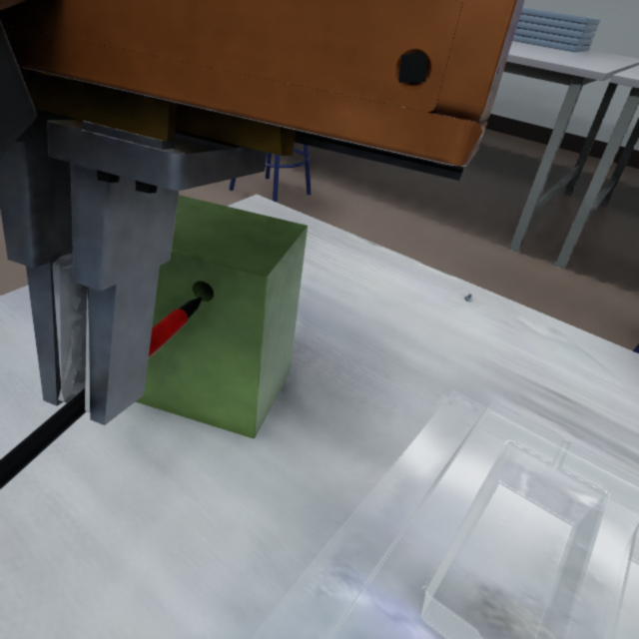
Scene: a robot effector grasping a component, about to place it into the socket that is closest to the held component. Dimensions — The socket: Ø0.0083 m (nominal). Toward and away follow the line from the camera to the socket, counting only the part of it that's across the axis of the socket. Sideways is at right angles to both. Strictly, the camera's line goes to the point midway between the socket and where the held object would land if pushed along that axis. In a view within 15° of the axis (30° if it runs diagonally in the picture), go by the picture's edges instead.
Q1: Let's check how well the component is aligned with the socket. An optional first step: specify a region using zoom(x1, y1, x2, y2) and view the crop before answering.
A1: zoom(140, 270, 240, 370)
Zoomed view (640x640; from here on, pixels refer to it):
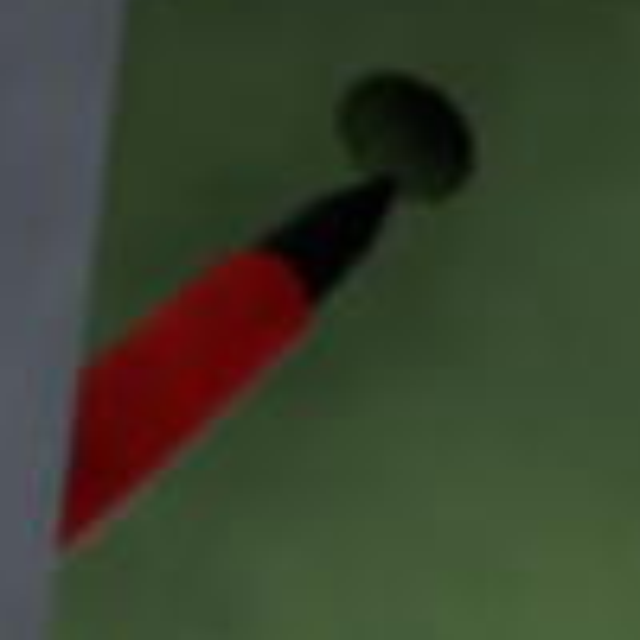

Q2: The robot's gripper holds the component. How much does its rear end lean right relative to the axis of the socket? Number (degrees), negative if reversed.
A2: -3

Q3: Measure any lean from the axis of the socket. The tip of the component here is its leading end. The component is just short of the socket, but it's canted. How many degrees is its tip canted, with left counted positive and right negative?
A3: -3°

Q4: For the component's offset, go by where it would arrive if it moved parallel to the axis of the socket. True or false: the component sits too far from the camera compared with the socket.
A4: True

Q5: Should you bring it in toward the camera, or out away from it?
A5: In toward the camera
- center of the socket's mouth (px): (405, 138)
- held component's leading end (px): (389, 185)
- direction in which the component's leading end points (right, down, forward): [0.34, -0.50, 0.80]
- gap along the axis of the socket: 1.6 mm
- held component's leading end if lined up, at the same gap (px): (392, 152)
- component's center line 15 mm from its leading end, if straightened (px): (253, 325)
